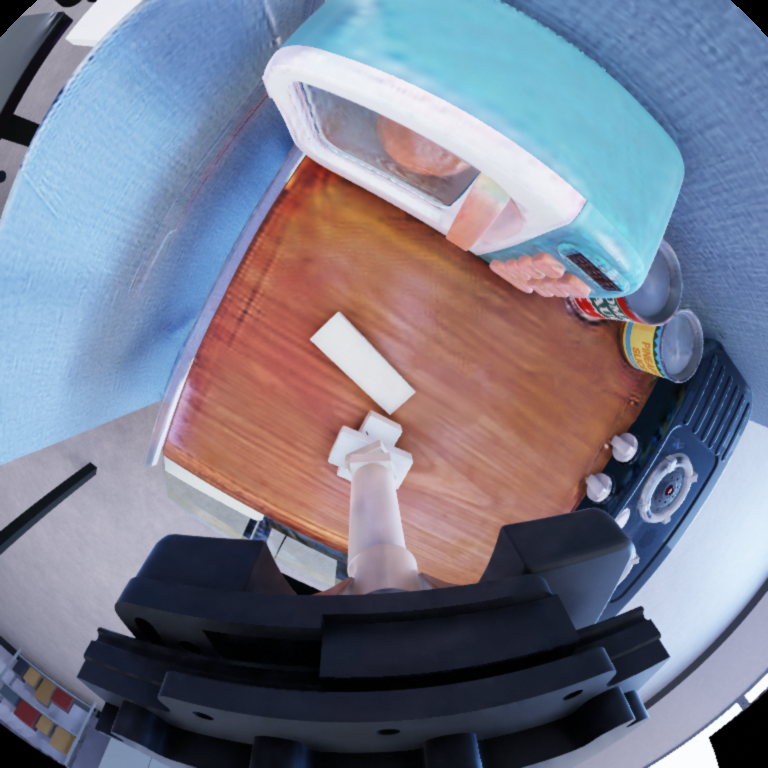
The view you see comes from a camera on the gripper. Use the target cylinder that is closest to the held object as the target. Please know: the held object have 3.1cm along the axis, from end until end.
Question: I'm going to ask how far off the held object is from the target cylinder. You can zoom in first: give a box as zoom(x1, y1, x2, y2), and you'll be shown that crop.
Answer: zoom(310, 480, 440, 610)
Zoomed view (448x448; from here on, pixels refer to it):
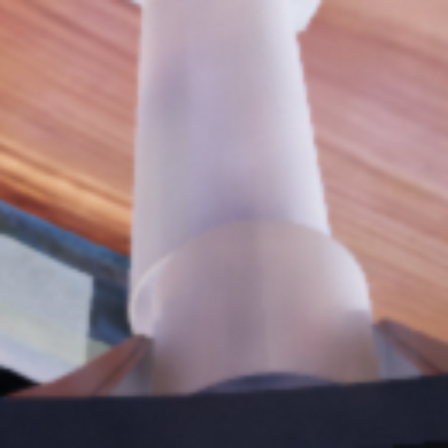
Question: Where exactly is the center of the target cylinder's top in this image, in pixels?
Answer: (235, 319)
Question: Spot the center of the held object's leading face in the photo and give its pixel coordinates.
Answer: (260, 298)
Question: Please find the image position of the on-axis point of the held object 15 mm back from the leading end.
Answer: (264, 370)
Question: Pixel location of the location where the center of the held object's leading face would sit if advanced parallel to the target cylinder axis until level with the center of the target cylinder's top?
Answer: (259, 289)
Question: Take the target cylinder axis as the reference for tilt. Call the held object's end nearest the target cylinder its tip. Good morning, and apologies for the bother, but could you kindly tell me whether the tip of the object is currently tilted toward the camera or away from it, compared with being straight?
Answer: Away
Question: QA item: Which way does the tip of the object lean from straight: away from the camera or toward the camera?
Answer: The tip leans 4° away from the camera.
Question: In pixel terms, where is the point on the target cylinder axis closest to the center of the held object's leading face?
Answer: (236, 328)
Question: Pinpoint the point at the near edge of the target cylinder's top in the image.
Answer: (230, 241)
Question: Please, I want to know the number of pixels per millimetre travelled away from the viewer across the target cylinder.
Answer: 4.8
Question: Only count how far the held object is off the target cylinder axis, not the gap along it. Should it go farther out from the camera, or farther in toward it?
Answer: Farther out from the camera, 5.7 mm.
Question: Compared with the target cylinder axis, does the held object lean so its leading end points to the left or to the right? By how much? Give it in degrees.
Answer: 0 deg
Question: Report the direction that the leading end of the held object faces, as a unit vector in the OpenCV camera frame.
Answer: [-0.03, -0.18, 0.98]
